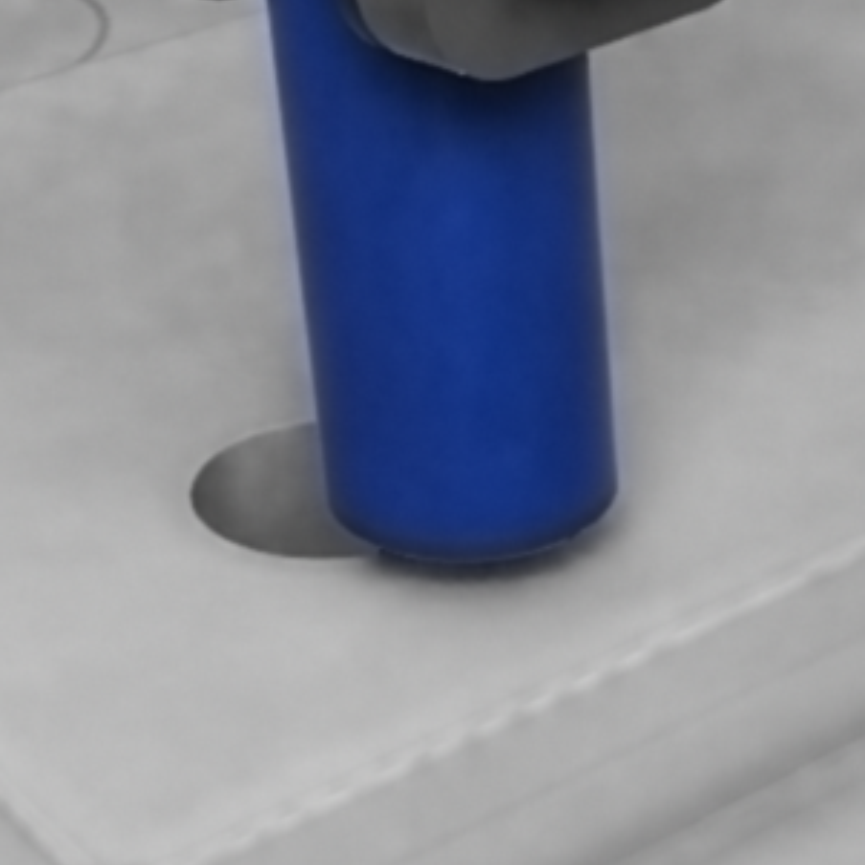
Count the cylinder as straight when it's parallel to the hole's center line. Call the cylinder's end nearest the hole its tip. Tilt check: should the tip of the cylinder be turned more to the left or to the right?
left
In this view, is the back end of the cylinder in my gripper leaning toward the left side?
Yes
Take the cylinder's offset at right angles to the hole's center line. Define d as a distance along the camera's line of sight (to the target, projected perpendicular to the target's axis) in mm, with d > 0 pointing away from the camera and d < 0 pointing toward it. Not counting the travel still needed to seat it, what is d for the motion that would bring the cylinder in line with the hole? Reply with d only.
6.8
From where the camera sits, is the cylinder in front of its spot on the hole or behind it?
in front
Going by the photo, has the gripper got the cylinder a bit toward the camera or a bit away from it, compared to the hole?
A bit toward the camera, 6.8 mm.
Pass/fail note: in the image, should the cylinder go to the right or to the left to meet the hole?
To the left
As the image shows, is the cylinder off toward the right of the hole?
Yes
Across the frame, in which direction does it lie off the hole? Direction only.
right
